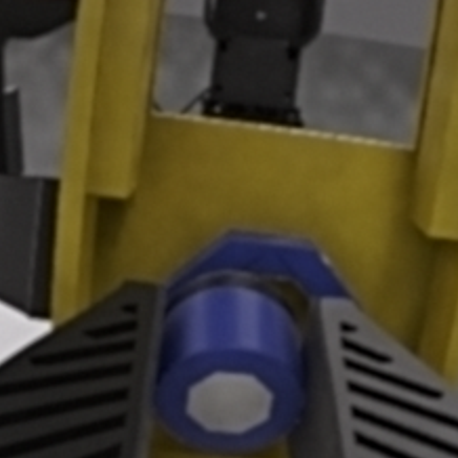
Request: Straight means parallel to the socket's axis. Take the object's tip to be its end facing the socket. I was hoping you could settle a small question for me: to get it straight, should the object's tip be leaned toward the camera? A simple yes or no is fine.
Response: No
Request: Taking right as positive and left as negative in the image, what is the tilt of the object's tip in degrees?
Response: 2°
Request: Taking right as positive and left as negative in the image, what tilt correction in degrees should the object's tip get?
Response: -2°
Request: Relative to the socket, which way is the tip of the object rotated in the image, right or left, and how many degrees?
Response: Right, 2 degrees
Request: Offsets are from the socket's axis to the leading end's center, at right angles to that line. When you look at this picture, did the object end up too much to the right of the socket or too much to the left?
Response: left
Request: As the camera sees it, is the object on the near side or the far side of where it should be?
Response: the near side
